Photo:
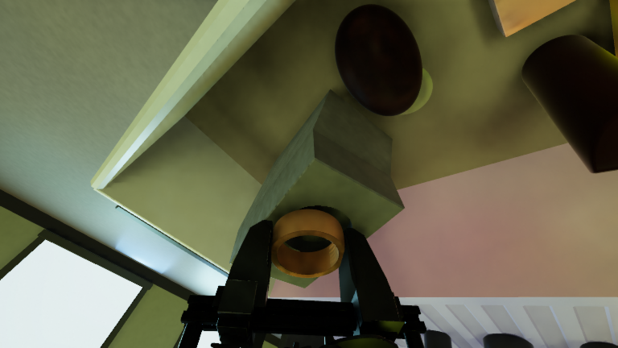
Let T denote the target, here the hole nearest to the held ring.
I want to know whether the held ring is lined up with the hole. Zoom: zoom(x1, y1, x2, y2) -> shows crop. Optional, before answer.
zoom(210, 168, 390, 348)
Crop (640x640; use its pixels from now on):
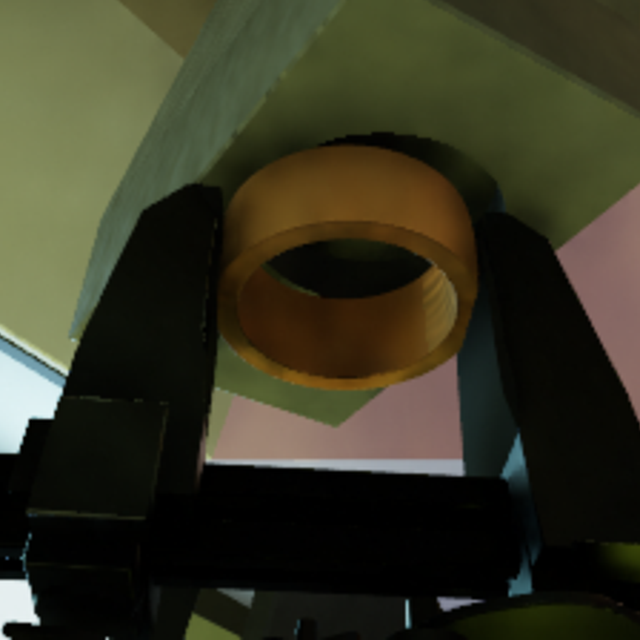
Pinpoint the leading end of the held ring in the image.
[346, 234]
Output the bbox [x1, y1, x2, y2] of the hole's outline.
[250, 133, 505, 302]
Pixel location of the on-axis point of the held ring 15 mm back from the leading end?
[347, 314]
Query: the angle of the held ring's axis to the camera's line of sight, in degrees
49°
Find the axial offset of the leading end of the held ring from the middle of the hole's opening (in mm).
2 mm
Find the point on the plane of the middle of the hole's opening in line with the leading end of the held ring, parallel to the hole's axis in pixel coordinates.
[346, 225]
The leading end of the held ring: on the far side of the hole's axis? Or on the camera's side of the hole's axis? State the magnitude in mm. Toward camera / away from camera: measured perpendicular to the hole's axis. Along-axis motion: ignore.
0 mm
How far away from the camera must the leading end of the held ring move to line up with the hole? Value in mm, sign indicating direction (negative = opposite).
0
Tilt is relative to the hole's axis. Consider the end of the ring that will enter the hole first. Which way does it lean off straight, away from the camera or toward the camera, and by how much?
Away from the camera, 2°
